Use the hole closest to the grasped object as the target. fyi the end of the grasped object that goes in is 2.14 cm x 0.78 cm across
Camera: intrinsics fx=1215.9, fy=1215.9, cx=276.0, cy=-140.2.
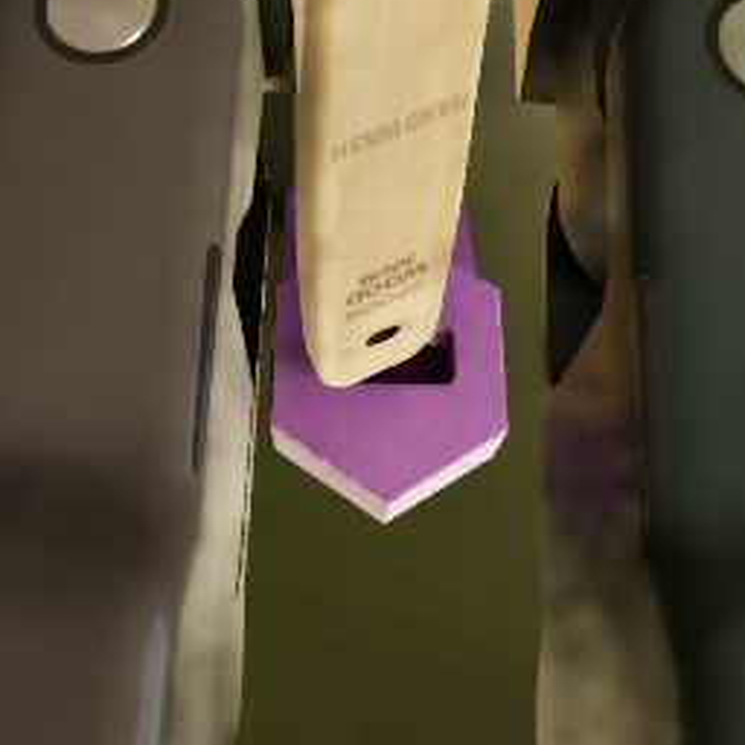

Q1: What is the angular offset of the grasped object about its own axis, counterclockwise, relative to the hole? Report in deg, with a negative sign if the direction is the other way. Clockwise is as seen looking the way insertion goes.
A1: 25
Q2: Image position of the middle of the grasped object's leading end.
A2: (370, 353)
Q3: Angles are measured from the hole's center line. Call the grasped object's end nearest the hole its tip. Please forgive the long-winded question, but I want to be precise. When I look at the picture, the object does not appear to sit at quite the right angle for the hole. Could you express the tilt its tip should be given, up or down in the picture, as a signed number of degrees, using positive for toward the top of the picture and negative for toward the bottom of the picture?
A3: +4°
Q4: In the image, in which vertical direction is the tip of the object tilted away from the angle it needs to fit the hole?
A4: Down
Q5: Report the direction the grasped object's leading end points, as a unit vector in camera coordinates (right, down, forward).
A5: [0.03, 0.62, 0.78]
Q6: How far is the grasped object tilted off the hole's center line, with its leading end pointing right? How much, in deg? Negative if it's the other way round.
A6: -1
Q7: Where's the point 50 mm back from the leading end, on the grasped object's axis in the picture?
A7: (380, 242)
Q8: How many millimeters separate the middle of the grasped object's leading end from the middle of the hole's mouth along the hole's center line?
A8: Unclear from nearly end-on: roughly 0 to 16 mm. A look from the side would settle it.
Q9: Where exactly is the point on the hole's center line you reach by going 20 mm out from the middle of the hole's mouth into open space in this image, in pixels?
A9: (391, 324)
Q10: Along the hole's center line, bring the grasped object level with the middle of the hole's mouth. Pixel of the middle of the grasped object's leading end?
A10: (369, 354)
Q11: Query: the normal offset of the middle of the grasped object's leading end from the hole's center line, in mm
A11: 3.0 mm
